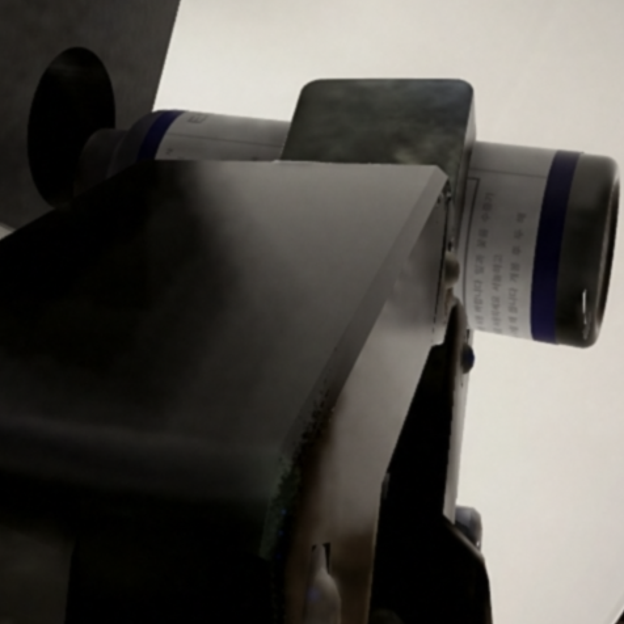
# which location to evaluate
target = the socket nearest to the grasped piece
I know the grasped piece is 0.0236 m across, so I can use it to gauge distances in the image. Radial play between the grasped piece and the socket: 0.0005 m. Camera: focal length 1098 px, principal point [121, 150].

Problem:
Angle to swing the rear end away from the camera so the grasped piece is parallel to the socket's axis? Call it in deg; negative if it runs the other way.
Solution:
-1
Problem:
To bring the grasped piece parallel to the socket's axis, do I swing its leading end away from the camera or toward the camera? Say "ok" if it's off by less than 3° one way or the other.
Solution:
ok
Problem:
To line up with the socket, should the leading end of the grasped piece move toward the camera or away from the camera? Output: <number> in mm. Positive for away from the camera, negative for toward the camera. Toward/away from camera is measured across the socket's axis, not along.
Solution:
-2
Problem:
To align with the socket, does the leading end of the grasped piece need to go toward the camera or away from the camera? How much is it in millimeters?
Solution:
2 mm toward
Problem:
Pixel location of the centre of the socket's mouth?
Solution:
[74, 129]
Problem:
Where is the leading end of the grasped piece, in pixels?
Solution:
[101, 181]
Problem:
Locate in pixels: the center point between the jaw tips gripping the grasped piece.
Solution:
[396, 181]
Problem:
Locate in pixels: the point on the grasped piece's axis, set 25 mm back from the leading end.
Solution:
[257, 203]
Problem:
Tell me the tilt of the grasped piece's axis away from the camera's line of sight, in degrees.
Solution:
61
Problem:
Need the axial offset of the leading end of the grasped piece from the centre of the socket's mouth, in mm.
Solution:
5
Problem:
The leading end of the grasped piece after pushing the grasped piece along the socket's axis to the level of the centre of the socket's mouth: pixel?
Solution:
[73, 177]
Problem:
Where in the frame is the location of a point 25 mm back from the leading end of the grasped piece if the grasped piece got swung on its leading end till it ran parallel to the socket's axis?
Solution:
[255, 202]
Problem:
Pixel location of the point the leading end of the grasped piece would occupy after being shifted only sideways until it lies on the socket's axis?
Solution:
[101, 132]
